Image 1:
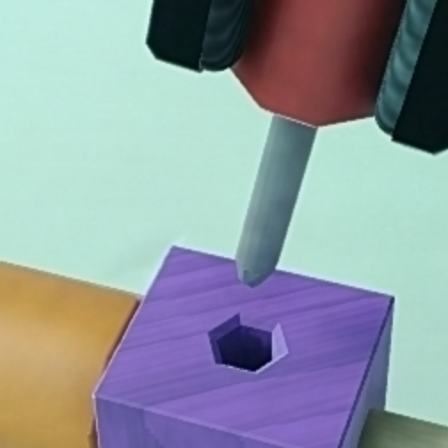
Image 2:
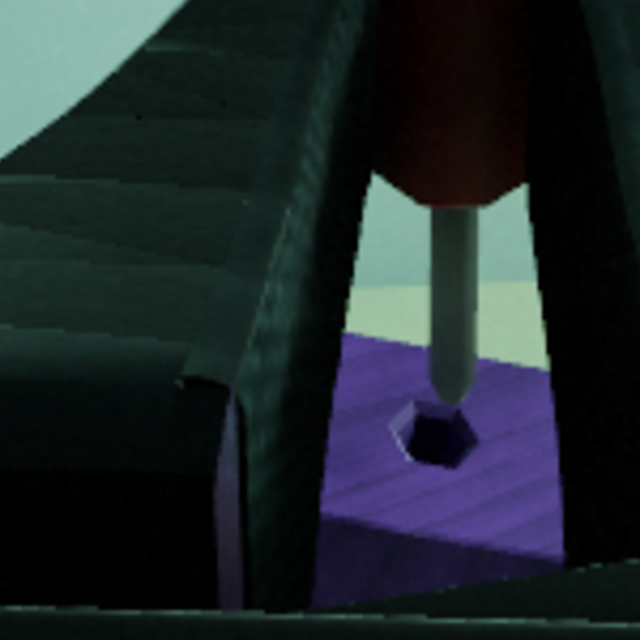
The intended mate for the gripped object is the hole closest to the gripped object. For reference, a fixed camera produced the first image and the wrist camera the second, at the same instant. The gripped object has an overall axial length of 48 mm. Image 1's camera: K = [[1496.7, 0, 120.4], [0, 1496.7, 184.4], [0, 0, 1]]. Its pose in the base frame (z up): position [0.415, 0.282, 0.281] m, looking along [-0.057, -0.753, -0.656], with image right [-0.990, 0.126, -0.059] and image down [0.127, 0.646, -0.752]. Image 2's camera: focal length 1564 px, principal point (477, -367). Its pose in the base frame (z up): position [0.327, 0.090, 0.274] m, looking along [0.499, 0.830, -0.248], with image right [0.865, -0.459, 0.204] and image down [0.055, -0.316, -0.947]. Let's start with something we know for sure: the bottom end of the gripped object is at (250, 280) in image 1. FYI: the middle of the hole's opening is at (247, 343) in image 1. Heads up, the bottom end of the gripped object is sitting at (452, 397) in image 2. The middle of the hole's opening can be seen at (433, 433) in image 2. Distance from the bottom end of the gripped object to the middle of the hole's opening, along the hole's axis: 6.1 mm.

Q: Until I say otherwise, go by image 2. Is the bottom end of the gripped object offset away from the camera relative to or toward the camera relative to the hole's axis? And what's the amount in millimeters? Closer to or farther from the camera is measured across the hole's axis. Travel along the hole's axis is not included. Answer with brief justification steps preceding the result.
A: Image 2: lower end at (452, 397), hole at (433, 433)
Image 1: lower end at (250, 280), hole at (247, 343)
Let g be the gap along the axis, d the offset away from image 2's camera, and s the offset to the right in image 2
s ≈ 0.8 mm
In image 2 it looks 3.0 mm out along the axis: 0.75 g + 0.66 d = 3.0
In image 1 it looks 6.0 mm out along the axis: 0.68 g - 0.66 d + 0.32 s = 6.0
Solving: g = 6.1 mm, d = -2.4 mm
So: Toward, 2.4 mm
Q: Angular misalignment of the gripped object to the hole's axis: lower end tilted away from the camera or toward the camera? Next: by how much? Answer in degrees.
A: Away, 6°
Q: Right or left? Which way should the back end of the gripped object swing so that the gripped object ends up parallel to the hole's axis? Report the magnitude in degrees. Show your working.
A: Lower end at (452, 397)
30 mm back along its center line: (456, 98)
If it were straight, that would be at (526, 90)
The difference has a component of 65.8 px left
At about 12.56 px/mm, that's 65.8 / 12.56 = 5.2 mm
Its back end leans asin(5.2 / 30) = 10° that way, so its lower end points right
So: Right, 10°
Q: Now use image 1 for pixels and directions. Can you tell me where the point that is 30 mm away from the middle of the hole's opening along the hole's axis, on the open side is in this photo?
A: (246, 100)
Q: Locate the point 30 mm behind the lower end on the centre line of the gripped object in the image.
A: (322, 27)
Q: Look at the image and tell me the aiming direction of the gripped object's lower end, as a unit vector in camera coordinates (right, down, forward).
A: [-0.14, 0.75, 0.65]
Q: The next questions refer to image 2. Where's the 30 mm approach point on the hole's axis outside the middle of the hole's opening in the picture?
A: (504, 137)
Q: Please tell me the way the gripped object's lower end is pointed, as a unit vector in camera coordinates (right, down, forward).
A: [-0.02, 0.95, 0.32]
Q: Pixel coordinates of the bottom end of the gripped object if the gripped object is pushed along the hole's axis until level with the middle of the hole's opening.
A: (438, 455)
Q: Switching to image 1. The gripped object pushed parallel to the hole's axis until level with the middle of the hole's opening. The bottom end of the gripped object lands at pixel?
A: (250, 324)
